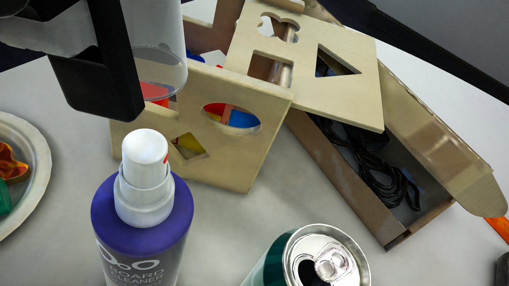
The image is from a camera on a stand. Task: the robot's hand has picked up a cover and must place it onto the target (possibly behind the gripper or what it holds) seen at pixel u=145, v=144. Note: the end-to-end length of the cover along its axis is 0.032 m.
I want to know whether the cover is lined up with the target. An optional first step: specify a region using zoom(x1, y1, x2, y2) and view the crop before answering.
zoom(40, 0, 260, 220)
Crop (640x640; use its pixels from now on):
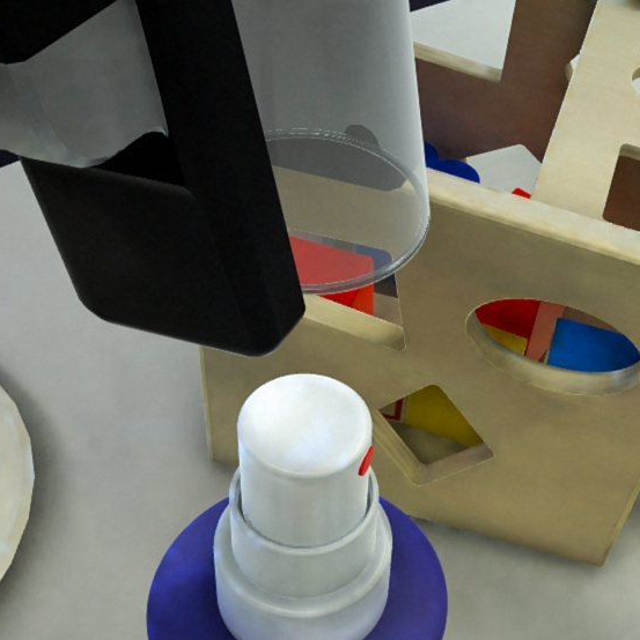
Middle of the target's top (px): [306, 421]
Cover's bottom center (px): [307, 210]
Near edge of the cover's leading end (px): [305, 296]
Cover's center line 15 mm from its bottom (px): [300, 91]
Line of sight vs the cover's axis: 49°
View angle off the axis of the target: 36°
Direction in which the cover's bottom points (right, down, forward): [-0.19, 0.61, 0.77]
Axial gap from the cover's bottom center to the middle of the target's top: 38.6 mm
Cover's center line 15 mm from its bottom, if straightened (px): [310, 94]
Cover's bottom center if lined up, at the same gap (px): [311, 209]
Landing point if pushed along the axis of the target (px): [303, 421]
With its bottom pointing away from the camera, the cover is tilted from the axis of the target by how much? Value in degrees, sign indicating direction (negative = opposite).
-1
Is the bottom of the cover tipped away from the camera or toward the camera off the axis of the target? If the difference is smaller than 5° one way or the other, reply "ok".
ok
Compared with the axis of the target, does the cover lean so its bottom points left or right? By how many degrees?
Right, 3°
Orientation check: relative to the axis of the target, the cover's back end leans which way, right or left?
Left
